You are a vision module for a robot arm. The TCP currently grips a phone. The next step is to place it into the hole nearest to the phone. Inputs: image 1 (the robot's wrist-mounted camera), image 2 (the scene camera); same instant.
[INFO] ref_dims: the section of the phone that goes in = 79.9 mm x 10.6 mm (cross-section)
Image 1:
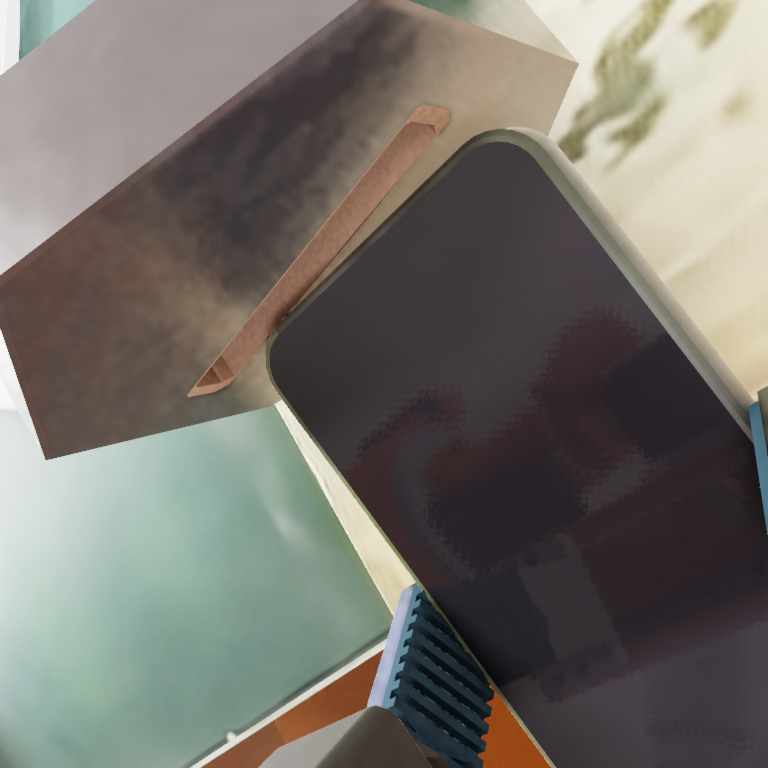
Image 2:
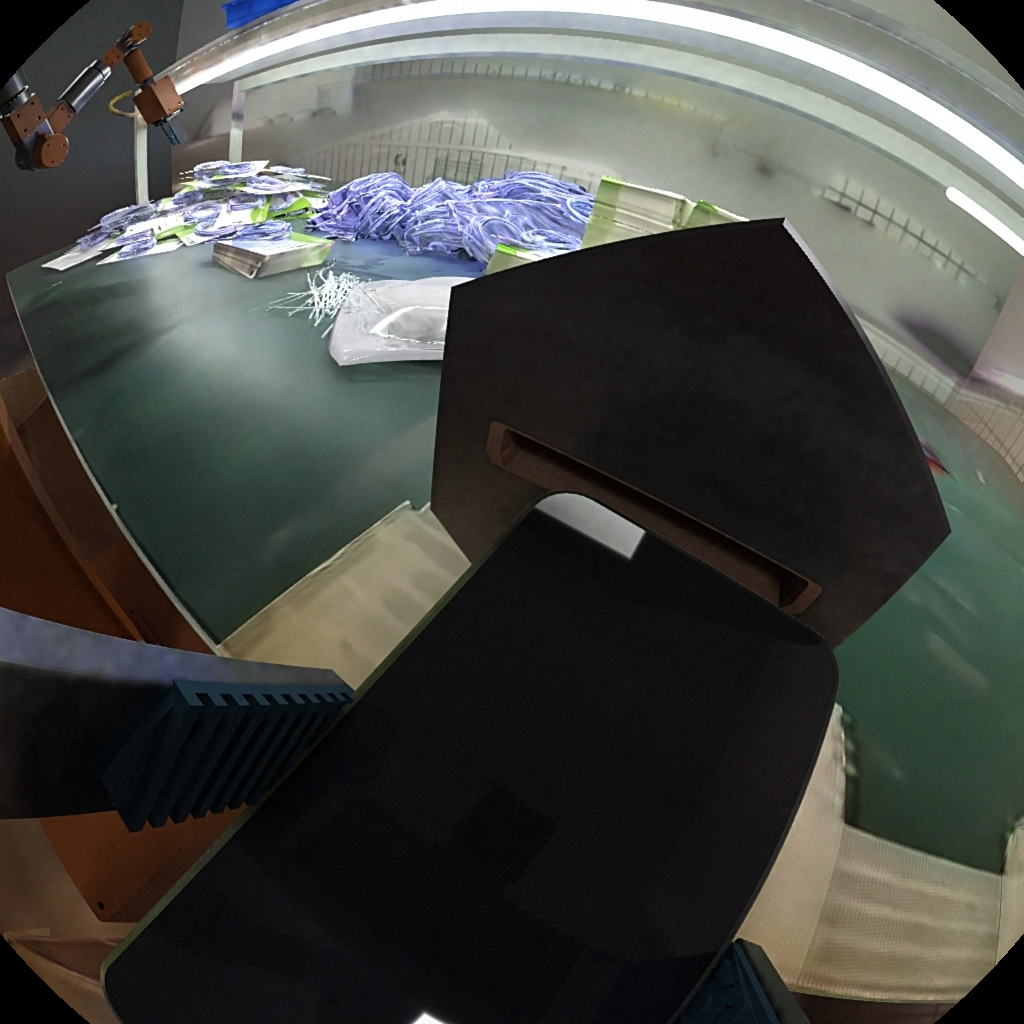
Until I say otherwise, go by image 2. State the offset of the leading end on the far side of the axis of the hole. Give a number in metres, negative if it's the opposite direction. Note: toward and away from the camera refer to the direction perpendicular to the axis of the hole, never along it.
0.0046
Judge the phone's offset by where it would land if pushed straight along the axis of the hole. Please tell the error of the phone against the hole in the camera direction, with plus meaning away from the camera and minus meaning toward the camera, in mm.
+4.6 mm
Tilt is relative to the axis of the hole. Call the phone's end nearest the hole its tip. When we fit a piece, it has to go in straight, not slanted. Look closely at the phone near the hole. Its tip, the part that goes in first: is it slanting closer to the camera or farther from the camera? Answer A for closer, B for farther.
A
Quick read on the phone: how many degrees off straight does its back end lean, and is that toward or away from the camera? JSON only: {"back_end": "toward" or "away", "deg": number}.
{"back_end": "away", "deg": 10}
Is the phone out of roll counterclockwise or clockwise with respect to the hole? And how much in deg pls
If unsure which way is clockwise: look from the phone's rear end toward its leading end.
counterclockwise, 1 degree
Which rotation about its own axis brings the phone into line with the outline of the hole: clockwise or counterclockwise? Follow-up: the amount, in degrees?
clockwise, 1 degree
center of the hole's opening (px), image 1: x=306, y=270
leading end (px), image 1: x=370, y=240
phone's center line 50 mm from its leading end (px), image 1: x=521, y=443
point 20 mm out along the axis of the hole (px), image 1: x=358, y=345
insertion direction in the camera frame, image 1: [-0.55, -0.79, 0.26]
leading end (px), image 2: x=701, y=573
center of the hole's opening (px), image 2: x=651, y=520
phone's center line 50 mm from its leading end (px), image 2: x=585, y=773
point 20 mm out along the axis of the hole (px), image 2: x=625, y=577
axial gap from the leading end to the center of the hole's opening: 0.0058 m
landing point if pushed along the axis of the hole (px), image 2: x=706, y=556
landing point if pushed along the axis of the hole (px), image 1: x=354, y=218
